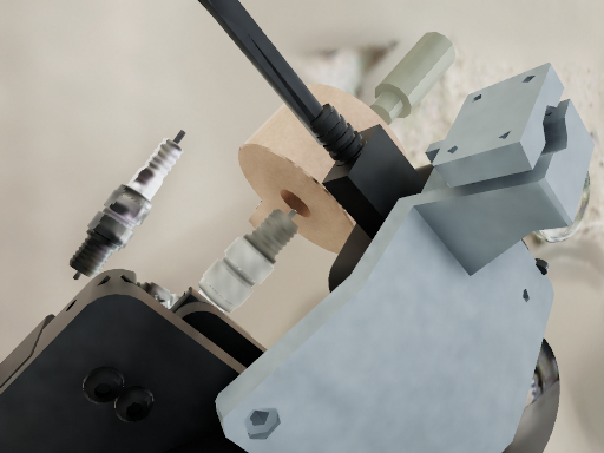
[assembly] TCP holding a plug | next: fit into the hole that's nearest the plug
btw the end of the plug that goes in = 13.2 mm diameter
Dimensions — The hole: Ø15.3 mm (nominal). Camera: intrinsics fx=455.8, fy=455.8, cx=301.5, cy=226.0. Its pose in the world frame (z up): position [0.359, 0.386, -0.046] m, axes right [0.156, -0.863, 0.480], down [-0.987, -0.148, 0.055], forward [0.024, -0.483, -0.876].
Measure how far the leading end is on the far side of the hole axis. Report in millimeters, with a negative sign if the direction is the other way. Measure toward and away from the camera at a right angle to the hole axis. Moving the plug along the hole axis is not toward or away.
+1.8
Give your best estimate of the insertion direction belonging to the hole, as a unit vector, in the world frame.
[0.82, -0.58, 0.00]
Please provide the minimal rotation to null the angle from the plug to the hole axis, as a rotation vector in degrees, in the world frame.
[7, 10, -4]
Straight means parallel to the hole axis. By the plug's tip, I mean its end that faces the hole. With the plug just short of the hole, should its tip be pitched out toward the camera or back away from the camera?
Back away from the camera
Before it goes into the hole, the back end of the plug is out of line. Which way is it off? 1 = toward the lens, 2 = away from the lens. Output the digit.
2
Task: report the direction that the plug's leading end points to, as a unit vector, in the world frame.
[0.83, -0.51, 0.22]
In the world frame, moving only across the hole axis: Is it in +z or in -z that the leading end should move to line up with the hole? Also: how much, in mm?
+z, 1.1 mm
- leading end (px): (295, 209)
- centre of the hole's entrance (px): (295, 203)
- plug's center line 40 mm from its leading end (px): (224, 287)
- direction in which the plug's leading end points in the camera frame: [0.67, -0.74, 0.07]
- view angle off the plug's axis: 85°
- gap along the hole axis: 1.2 mm
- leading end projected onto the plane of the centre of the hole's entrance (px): (297, 207)
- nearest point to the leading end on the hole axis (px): (293, 205)
